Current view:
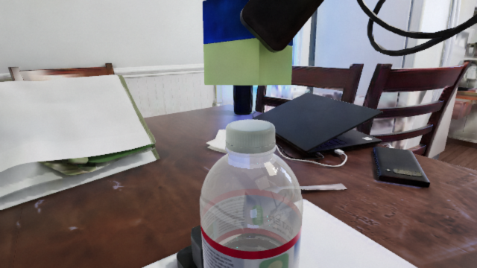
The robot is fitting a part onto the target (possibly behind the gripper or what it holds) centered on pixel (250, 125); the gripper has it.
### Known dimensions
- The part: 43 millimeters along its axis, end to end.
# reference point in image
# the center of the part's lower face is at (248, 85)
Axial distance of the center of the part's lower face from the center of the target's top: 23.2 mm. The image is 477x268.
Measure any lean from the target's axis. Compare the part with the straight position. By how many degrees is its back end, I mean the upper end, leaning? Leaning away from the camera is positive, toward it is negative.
+7.1°

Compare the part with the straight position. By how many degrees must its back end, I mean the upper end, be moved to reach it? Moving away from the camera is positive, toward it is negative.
-7.1°

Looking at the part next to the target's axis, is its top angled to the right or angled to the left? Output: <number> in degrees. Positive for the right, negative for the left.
0.9

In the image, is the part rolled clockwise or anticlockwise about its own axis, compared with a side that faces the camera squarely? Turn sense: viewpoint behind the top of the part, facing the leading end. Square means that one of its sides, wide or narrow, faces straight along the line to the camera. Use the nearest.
clockwise

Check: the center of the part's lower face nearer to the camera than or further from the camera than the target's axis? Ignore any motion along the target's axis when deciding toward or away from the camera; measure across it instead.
nearer

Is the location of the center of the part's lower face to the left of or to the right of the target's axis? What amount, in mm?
left, 0.6 mm

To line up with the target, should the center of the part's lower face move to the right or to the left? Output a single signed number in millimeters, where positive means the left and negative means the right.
-0.6

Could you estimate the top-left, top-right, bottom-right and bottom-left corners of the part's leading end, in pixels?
(203, 85), (241, 84), (291, 85), (259, 85)

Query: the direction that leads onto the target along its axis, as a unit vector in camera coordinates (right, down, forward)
[0.02, 0.95, 0.31]

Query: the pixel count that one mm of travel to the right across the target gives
1.8

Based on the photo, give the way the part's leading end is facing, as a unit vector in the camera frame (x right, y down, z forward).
[0.00, 0.98, 0.19]

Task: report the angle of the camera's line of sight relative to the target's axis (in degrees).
73.9 deg

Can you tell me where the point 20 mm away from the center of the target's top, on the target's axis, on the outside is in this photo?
(250, 89)

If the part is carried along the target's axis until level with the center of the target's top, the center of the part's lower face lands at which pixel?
(249, 129)

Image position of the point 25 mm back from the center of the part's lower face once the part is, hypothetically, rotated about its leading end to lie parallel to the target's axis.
(248, 31)

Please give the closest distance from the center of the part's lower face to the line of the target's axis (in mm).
7.7 mm
